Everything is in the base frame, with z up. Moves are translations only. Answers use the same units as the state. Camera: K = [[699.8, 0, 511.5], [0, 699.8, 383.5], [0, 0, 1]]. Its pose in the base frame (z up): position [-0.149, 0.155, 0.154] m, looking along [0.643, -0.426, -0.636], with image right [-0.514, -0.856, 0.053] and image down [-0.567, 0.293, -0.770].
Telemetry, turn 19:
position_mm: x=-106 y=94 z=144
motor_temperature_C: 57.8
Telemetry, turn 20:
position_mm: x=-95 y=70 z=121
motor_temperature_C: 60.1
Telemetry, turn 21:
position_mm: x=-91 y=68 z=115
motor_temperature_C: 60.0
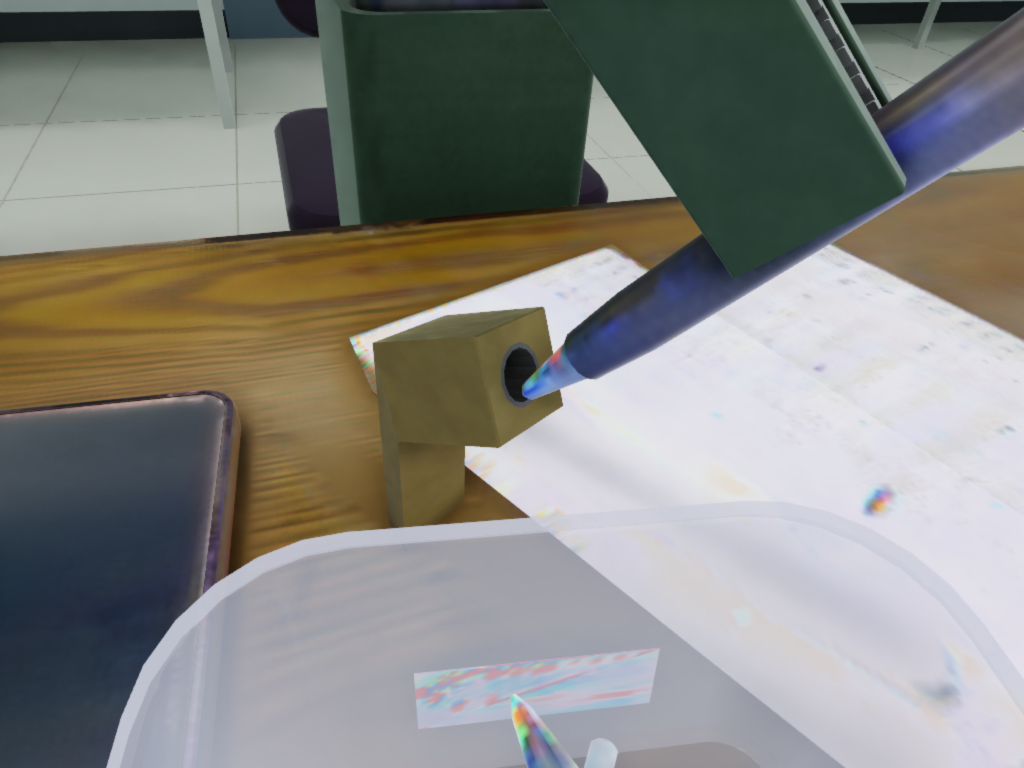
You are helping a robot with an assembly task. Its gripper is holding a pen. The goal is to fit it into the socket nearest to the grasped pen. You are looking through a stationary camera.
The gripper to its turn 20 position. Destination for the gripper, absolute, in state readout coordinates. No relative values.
x=-95 y=70 z=121
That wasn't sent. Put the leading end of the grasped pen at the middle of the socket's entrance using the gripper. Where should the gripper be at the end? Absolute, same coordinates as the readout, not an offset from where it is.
x=-87 y=67 z=117
